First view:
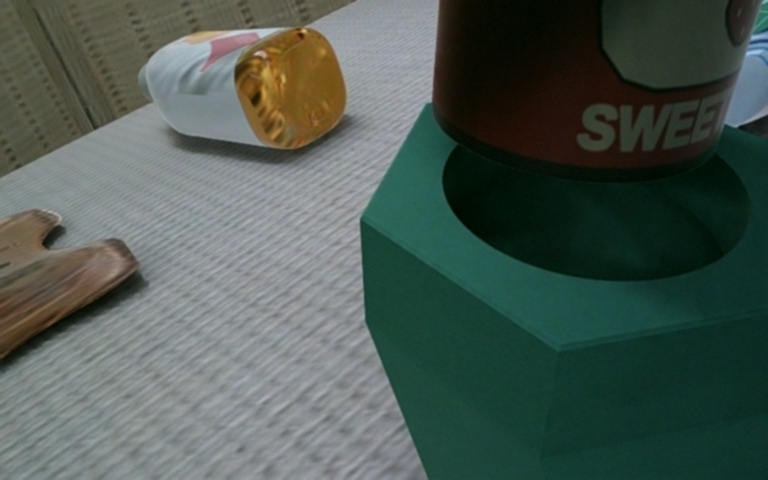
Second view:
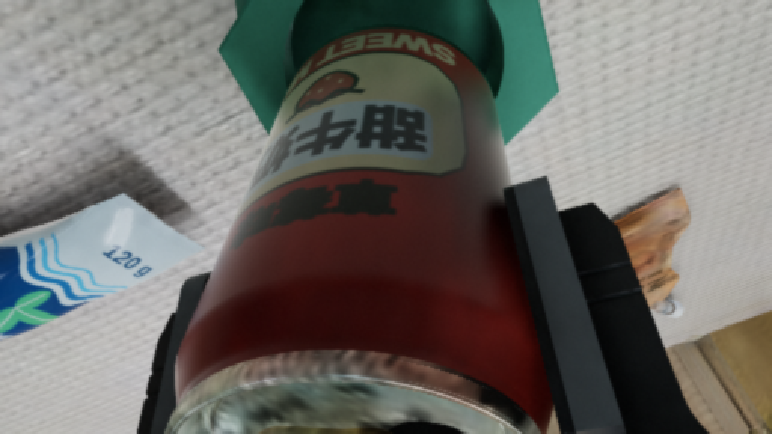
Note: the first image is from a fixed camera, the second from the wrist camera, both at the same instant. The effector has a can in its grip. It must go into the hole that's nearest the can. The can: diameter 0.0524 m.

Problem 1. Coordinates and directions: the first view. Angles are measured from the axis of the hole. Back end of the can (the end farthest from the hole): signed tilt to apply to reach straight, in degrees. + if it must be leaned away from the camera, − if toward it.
-6°
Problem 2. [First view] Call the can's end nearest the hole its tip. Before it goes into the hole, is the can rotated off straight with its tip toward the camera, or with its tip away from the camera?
It's rotated with its tip toward the camera.
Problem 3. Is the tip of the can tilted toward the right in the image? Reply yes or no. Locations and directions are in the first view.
no
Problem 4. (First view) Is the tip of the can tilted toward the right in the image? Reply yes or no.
no
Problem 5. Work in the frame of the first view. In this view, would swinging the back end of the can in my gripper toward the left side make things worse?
No
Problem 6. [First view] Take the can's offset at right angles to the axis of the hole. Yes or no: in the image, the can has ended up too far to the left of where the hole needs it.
Yes
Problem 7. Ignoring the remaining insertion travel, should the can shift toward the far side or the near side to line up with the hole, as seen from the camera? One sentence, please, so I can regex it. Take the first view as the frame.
It should shift toward the near side.
